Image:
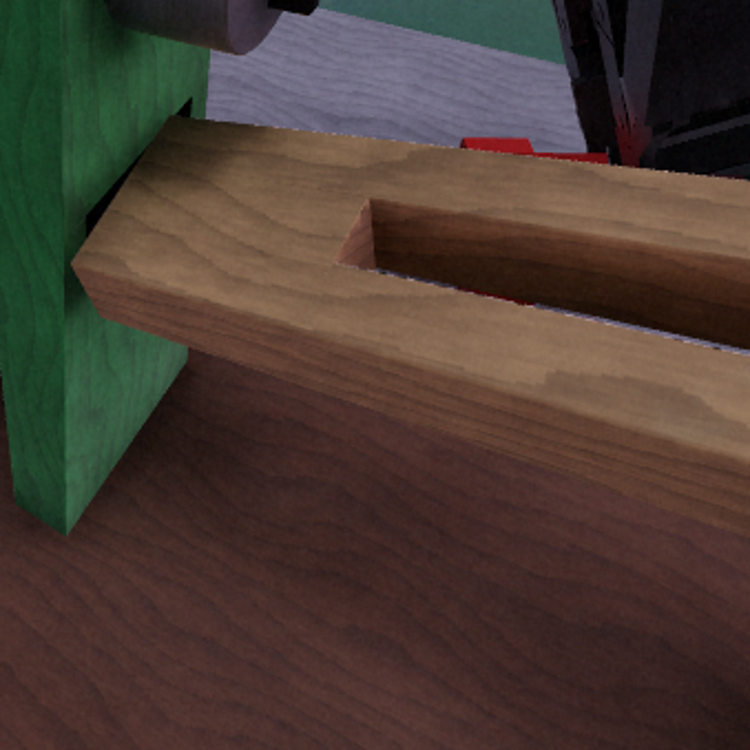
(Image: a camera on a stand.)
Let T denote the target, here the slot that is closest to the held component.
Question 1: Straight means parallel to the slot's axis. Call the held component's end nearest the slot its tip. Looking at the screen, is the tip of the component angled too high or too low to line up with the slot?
Too low

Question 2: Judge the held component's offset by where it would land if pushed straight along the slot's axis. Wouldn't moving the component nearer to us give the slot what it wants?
No

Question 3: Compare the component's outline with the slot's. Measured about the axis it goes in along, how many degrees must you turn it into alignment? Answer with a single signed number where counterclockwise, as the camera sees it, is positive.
-12 degrees

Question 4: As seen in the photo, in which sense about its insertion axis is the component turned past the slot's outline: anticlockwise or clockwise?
anticlockwise

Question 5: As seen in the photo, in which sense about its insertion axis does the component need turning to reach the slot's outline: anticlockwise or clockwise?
clockwise

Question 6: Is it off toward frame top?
No

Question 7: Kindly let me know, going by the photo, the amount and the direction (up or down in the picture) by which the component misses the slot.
Down, 4.5 mm

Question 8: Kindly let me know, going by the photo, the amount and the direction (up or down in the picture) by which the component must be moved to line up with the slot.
Up, 4.5 mm

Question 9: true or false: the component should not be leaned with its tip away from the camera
true
